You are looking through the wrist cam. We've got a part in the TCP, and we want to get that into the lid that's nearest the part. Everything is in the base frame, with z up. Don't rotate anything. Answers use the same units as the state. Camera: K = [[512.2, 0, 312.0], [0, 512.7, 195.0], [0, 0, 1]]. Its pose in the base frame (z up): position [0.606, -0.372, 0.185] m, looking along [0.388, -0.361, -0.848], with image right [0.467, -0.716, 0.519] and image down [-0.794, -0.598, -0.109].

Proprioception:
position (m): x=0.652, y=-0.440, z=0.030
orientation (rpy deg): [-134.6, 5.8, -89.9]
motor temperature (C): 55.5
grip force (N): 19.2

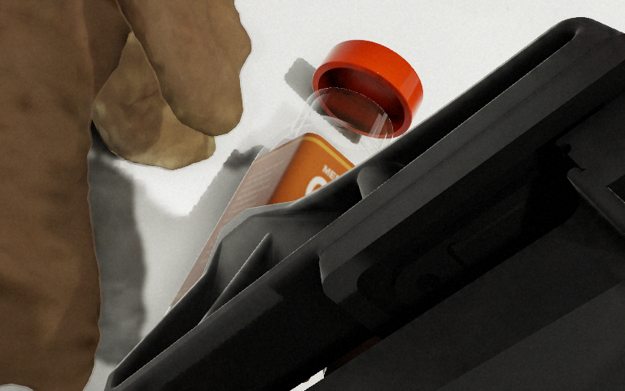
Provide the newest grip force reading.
19.2 N
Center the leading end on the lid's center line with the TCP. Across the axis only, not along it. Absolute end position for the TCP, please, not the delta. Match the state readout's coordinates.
x=0.652, y=-0.439, z=0.034
